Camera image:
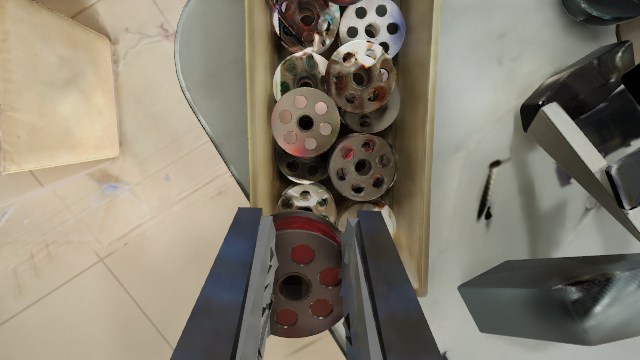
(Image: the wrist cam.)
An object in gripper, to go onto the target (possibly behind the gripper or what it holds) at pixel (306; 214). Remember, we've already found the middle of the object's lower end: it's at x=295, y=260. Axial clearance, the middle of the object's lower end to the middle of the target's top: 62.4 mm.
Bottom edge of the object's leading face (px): x=296, y=306
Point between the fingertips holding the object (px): x=308, y=244
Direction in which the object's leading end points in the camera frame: [-0.04, -0.30, 0.95]
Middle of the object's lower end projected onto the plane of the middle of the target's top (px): x=301, y=200

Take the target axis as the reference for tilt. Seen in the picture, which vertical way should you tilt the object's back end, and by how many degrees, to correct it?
Up, 8°

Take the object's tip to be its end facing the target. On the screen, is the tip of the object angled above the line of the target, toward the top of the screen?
Yes

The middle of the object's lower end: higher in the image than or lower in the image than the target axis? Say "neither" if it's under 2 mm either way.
Higher

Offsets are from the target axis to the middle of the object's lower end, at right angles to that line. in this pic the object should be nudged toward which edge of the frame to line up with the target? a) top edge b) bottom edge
b
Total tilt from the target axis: 8 deg
